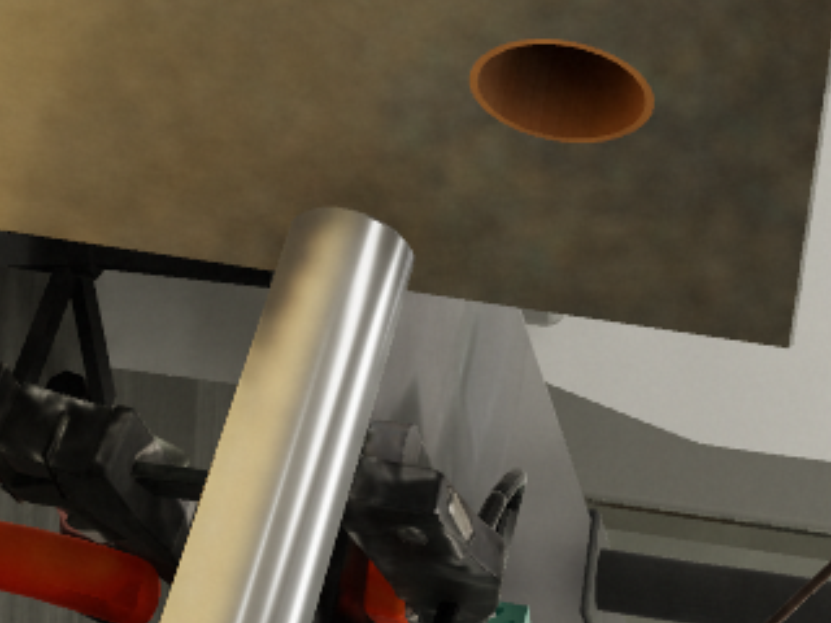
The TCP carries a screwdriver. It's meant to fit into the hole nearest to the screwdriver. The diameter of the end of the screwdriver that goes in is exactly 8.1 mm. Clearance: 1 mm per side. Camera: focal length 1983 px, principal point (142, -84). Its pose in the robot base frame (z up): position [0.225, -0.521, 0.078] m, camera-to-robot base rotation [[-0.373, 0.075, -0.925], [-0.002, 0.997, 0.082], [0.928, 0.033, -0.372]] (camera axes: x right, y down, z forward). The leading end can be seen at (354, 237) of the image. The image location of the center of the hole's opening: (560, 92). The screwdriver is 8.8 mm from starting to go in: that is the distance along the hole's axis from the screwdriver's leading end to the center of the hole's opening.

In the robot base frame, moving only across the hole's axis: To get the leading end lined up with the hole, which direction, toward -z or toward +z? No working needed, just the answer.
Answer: +z
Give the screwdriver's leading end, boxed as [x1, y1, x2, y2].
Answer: [292, 202, 416, 270]
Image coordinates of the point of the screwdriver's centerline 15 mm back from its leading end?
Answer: (287, 457)
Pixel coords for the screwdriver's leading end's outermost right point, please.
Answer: (416, 254)
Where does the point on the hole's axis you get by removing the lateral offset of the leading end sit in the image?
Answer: (539, 215)
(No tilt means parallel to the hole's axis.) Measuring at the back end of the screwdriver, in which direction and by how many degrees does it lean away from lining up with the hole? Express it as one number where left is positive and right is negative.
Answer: +4°
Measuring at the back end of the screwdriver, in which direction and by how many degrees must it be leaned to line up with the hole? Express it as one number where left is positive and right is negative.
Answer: -4°
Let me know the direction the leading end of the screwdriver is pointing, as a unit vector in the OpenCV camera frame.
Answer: [0.32, -0.76, 0.56]
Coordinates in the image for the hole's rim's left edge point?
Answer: (477, 75)
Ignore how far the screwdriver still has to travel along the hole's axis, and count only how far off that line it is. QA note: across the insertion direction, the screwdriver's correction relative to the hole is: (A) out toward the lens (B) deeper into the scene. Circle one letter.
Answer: A
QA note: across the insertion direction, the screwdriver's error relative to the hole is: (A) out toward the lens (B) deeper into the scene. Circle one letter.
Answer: B
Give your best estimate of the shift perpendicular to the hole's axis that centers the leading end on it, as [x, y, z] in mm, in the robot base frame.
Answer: [3.3, -3.2, 12.1]
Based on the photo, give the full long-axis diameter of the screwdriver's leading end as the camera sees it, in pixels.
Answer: 129
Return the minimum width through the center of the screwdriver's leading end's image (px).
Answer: 58
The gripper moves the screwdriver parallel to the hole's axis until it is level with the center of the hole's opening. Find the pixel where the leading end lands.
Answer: (381, 120)
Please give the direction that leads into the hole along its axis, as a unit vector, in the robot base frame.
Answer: [-0.70, -0.72, 0.00]
